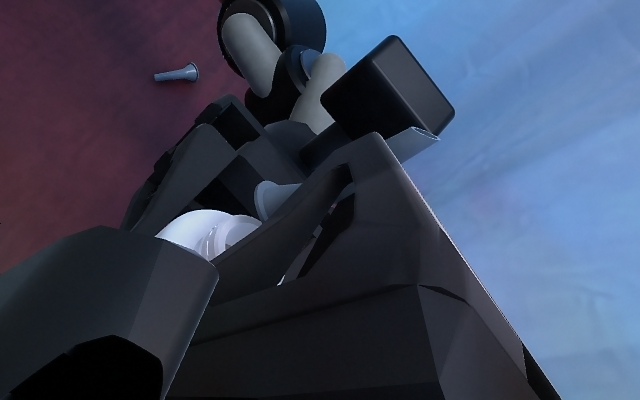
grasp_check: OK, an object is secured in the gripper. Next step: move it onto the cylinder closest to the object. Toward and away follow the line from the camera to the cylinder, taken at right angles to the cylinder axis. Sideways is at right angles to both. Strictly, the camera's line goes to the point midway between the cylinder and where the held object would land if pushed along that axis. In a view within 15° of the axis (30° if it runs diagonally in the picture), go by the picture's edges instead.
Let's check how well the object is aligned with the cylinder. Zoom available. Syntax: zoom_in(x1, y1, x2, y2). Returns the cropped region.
zoom_in(120, 10, 510, 400)
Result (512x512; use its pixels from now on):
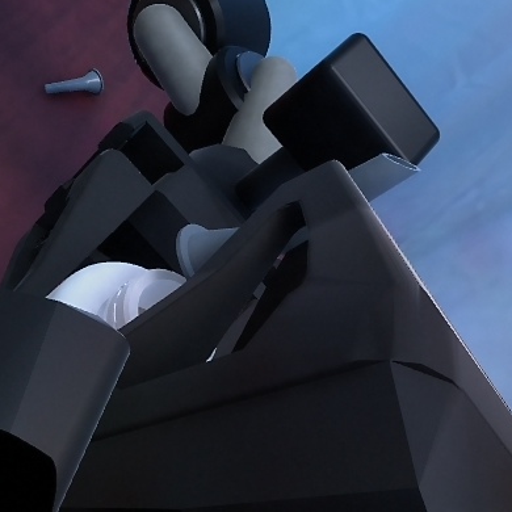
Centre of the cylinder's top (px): (175, 318)
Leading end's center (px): (209, 271)
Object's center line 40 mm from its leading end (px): (368, 180)
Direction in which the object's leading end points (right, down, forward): [-0.81, 0.46, 0.36]
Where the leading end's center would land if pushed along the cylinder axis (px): (187, 287)
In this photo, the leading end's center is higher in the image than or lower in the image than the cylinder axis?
Higher
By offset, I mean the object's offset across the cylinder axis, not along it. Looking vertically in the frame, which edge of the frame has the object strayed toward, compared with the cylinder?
The top edge
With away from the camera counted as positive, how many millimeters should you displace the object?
-8.5 mm
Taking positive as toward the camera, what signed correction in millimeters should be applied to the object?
+8.5 mm
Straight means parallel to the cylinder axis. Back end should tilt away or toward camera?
toward
